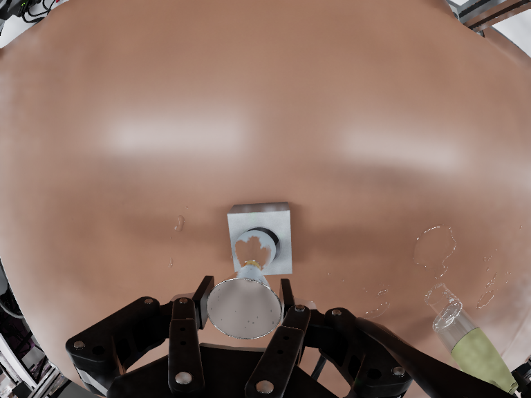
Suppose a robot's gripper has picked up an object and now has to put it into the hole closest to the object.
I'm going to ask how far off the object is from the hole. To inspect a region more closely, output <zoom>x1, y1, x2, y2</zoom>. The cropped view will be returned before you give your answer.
<zoom>180, 170, 380, 370</zoom>
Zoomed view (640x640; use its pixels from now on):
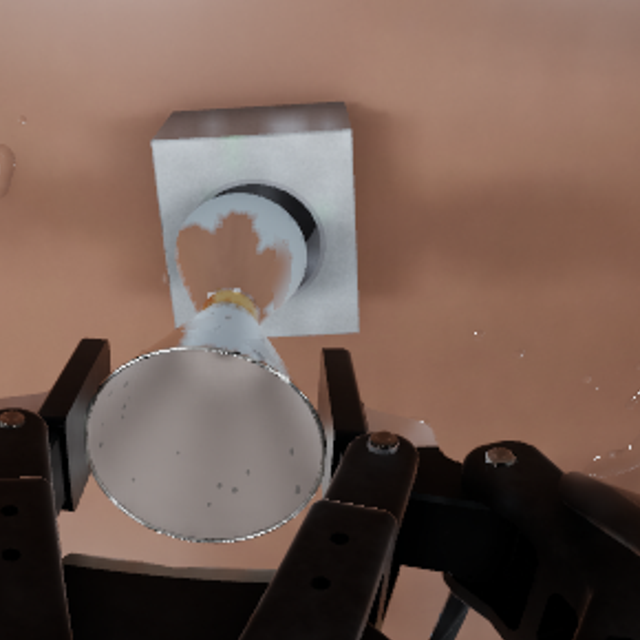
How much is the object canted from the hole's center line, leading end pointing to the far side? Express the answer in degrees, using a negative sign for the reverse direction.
6
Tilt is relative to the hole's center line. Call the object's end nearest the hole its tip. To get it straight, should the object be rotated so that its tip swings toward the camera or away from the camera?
Toward the camera
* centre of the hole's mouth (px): (255, 245)
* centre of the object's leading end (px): (240, 256)
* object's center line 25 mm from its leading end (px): (235, 283)
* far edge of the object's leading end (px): (230, 315)
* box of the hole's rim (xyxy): [191, 183, 320, 302]
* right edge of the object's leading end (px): (305, 268)
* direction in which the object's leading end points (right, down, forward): [0.02, -0.12, 0.99]
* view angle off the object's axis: 20°
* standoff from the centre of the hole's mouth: 10.0 mm
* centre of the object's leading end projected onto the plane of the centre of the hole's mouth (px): (243, 244)
